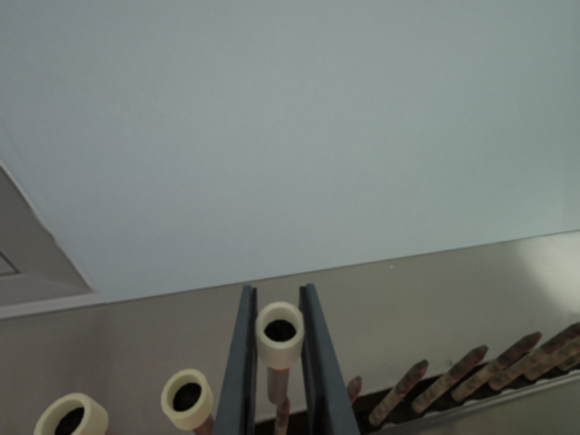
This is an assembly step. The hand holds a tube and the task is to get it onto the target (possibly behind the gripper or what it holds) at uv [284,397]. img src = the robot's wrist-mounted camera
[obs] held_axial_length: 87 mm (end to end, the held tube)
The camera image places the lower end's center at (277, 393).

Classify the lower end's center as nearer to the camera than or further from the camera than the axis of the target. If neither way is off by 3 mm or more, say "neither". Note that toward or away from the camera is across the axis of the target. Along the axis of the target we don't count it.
neither
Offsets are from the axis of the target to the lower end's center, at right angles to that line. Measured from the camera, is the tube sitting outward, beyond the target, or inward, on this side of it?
Outward
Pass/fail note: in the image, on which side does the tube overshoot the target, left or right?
Left
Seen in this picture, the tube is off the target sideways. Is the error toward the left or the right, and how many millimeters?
Toward the left, 4.7 mm
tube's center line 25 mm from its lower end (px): (278, 378)
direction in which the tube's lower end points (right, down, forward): [-0.05, 0.76, 0.65]
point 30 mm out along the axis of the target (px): (286, 380)
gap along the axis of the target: 1.7 mm
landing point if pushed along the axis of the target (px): (277, 394)
